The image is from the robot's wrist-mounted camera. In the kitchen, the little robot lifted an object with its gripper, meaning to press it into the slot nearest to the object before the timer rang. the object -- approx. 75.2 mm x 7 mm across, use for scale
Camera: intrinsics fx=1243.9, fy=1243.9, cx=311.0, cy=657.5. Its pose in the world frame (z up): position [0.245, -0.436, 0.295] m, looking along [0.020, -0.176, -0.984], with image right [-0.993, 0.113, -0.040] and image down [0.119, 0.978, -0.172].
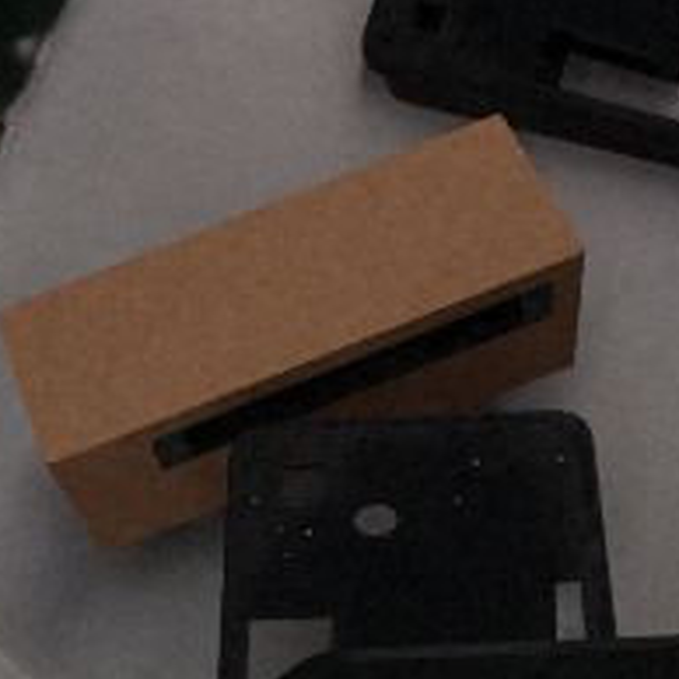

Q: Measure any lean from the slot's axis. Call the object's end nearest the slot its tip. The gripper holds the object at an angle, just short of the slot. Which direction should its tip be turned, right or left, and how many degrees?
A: Left, 20 degrees
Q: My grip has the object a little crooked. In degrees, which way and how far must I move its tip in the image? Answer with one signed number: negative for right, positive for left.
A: 20°
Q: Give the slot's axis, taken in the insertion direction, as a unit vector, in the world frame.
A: [0.26, -0.93, -0.25]
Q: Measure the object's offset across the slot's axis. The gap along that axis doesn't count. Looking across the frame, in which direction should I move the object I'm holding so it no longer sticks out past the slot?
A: To the left.
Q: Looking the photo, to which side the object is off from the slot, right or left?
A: Right
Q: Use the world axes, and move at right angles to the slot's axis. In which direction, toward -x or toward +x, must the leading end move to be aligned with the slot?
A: +x
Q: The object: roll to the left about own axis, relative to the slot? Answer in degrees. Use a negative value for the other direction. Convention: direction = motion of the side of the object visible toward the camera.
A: -3
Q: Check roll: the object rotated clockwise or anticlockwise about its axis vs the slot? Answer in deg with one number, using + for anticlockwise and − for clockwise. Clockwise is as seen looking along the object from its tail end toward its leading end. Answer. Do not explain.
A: -3
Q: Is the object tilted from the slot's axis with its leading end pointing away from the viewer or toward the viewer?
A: Away
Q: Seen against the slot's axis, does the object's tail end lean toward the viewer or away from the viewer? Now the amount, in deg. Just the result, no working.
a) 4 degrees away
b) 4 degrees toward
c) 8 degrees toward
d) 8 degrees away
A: c
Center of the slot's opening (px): (355, 377)
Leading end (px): (408, 423)
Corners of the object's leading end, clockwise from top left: (242, 421), (576, 404), (573, 425), (247, 441)
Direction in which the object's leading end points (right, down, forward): [0.01, -0.89, 0.46]
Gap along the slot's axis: 16 mm
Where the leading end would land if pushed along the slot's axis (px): (379, 367)
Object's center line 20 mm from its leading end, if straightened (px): (445, 498)
